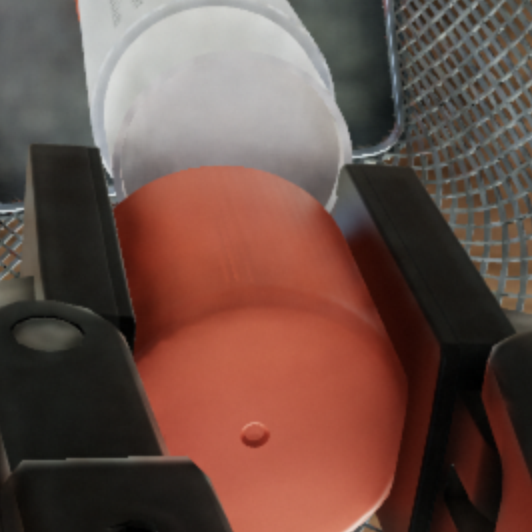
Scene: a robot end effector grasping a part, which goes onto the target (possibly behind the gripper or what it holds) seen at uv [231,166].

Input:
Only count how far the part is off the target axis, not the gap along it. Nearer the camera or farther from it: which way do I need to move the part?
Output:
Nearer the camera.
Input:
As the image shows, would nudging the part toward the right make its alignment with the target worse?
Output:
No
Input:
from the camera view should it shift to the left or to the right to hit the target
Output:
to the right
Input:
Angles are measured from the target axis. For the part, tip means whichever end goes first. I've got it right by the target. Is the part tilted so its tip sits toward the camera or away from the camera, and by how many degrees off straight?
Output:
Tip toward the camera, 6°
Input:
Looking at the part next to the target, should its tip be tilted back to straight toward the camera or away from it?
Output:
Its tip should be tilted back away from the camera.
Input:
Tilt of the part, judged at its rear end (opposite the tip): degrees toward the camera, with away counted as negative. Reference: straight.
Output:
-6°
